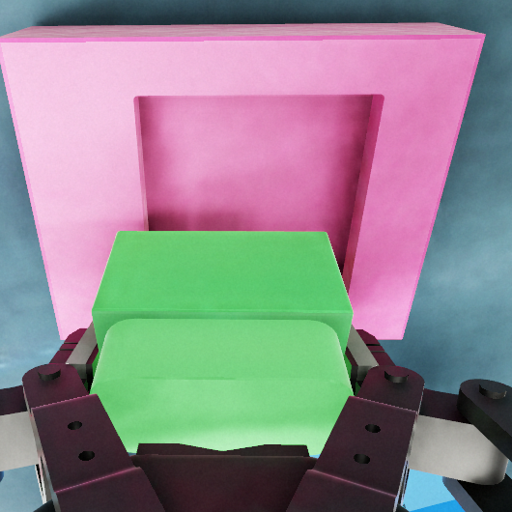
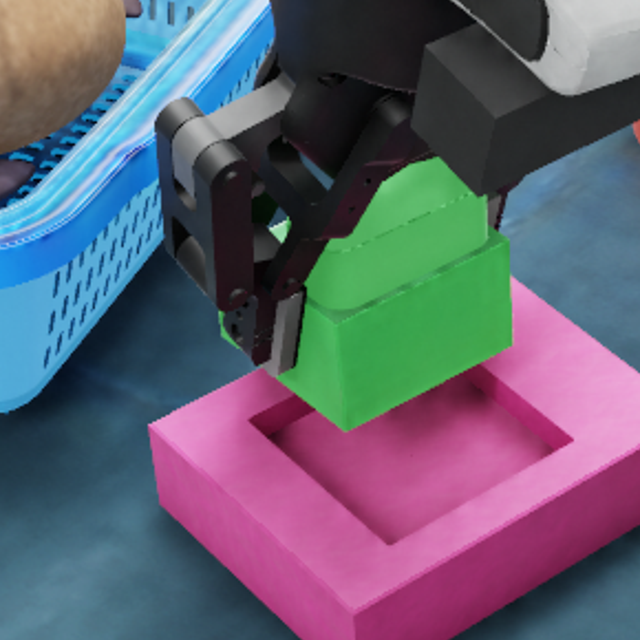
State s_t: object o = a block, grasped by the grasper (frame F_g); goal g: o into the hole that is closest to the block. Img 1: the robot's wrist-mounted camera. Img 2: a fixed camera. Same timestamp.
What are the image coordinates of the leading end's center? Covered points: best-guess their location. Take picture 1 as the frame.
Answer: (220, 312)
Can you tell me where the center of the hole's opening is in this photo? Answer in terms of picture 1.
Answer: (252, 211)
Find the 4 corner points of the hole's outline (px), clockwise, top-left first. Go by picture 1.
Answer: (133, 95), (385, 94), (346, 302), (150, 302)
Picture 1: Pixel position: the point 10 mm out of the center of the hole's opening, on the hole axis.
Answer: (255, 225)
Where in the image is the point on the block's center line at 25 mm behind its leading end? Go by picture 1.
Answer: (220, 366)
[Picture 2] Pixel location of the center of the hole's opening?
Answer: (410, 429)
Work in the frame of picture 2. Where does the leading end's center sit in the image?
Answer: (367, 339)
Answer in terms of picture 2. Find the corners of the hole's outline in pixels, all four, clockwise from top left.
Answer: (246, 419), (430, 324), (575, 440), (388, 546)
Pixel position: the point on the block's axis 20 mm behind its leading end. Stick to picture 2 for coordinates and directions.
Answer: (362, 284)
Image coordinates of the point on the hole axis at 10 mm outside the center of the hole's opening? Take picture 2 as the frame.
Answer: (409, 404)
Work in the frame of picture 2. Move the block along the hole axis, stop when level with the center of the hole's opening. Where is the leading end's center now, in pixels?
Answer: (368, 358)
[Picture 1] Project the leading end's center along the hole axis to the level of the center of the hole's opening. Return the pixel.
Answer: (220, 300)
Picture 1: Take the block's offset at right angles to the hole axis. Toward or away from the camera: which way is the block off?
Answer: Away from the camera
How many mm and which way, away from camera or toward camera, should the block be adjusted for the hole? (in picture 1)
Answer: 32 mm toward the camera.
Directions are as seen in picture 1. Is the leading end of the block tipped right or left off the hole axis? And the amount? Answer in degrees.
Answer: 2° right
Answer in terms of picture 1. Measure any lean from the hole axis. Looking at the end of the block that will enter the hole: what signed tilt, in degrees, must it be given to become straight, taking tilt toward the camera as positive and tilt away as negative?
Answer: -4°
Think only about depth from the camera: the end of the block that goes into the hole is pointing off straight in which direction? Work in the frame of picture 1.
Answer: Toward the camera
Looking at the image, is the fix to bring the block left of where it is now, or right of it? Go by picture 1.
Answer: The fix is to bring it right.
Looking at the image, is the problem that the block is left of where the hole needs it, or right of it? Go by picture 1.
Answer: It's left of it.
